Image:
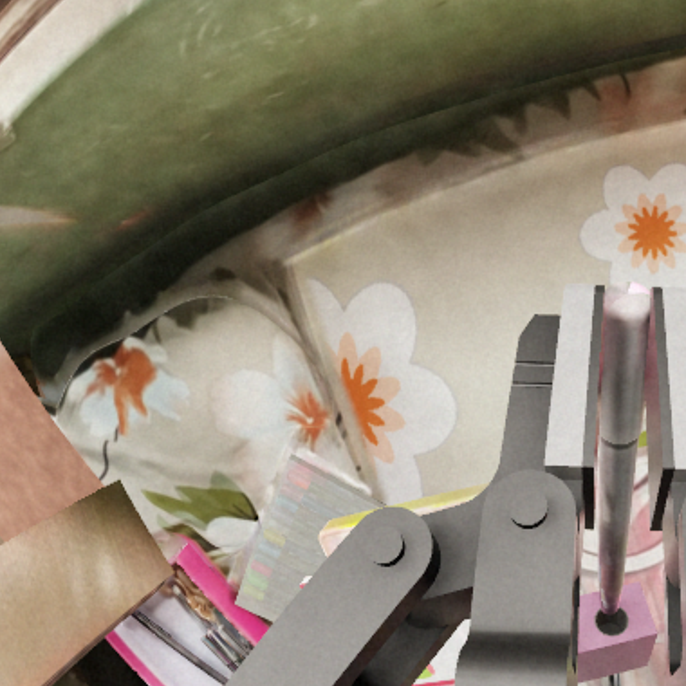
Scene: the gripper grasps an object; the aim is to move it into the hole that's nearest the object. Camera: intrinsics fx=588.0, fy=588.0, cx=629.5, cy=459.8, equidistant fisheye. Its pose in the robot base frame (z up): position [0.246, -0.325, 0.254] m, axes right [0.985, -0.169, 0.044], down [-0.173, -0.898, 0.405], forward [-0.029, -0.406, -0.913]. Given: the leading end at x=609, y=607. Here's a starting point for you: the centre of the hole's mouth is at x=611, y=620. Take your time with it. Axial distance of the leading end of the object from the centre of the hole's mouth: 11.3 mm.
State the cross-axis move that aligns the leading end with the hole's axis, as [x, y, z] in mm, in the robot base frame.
[1.4, -0.8, 0.8]
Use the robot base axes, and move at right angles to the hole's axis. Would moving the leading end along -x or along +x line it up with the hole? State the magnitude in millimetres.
+x, 1.4 mm
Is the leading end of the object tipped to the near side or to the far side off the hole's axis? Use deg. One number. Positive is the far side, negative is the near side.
4
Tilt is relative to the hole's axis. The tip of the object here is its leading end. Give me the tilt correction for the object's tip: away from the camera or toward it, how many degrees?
Toward the camera, 4°
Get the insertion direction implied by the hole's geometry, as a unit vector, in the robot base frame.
[-0.21, -0.86, -0.47]
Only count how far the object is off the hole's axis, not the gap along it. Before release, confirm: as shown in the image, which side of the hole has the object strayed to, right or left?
Left
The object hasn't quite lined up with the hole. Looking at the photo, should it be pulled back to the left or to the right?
It should be pulled back to the right.
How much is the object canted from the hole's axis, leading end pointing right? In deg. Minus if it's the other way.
1
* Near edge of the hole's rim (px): x=609, y=635
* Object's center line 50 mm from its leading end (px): x=612, y=556
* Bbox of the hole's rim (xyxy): [595, 605, 627, 635]
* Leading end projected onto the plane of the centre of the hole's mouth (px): x=608, y=618
